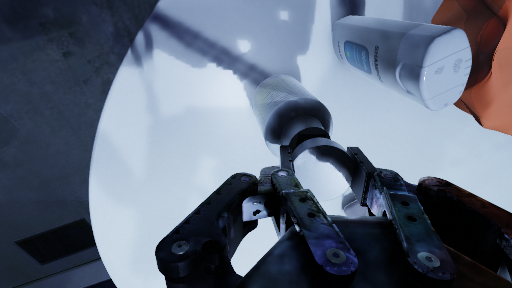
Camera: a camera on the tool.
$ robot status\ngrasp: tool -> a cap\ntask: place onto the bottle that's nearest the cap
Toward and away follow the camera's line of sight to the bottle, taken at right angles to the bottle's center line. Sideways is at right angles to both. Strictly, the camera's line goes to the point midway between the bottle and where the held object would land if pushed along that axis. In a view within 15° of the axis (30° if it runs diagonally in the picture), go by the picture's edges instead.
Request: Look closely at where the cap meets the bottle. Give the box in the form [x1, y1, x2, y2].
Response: [270, 110, 370, 210]
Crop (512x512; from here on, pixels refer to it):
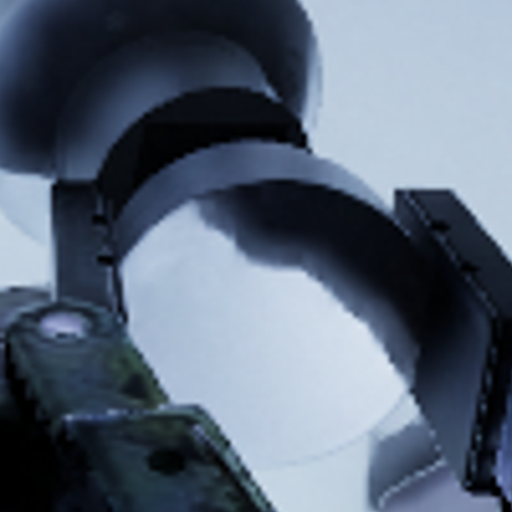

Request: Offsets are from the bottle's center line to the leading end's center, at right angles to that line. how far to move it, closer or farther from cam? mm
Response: closer, 3.8 mm

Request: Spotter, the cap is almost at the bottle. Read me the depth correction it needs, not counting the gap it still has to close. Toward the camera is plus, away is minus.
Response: +3.8 mm

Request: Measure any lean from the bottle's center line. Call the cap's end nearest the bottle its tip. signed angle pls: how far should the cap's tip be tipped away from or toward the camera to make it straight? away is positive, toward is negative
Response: -14°

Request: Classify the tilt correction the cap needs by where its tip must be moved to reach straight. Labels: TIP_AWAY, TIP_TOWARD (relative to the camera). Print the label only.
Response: TIP_TOWARD

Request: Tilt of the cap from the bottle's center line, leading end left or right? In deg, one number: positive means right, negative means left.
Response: +6

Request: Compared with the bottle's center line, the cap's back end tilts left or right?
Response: left

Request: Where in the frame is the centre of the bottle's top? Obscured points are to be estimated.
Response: [202, 190]

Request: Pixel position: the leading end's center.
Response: [243, 271]

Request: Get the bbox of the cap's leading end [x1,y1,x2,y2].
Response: [104, 141, 385, 390]

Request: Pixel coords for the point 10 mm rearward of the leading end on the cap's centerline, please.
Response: [256, 306]

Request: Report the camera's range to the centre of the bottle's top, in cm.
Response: 18.2 cm

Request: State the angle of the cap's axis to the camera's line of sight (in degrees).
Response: 28

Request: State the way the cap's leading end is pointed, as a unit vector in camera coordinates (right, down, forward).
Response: [0.06, -0.37, 0.93]

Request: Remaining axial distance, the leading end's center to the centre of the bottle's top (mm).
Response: 14.1 mm

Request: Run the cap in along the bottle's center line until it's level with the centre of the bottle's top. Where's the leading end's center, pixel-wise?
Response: [205, 214]
